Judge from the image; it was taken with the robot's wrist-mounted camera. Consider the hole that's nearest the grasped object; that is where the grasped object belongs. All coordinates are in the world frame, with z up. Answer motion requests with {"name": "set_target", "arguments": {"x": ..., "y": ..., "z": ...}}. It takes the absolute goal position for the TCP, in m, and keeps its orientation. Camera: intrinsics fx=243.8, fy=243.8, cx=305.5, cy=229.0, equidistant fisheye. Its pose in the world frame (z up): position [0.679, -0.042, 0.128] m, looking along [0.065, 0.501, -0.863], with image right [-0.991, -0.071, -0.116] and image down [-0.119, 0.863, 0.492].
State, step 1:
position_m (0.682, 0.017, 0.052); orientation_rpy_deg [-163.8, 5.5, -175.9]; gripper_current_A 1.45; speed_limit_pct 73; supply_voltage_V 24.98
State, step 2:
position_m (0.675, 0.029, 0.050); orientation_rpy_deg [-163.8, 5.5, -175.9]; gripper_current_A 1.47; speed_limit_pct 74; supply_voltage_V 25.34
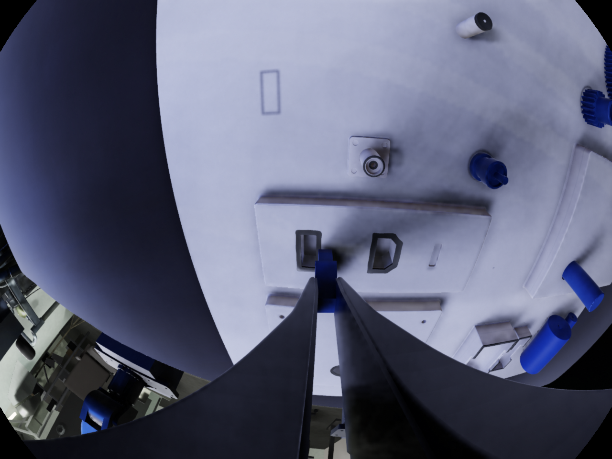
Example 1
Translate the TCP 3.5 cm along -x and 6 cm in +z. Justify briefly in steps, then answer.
Now at (0.675, 0.029, 0.050)
Move by (-0.035, 0.000, 0.060)
x: 0.675 - 0.035 = 0.640
y: 0.029 + 0.000 = 0.029
z: 0.050 + 0.060 = 0.110
Answer: {"name": "set_target", "arguments": {"x": 0.640, "y": 0.029, "z": 0.110}}
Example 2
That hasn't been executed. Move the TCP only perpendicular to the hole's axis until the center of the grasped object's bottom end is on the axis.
{"name": "set_target", "arguments": {"x": 0.683, "y": 0.024, "z": 0.050}}
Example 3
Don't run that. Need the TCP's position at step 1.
(0.682, 0.017, 0.052)
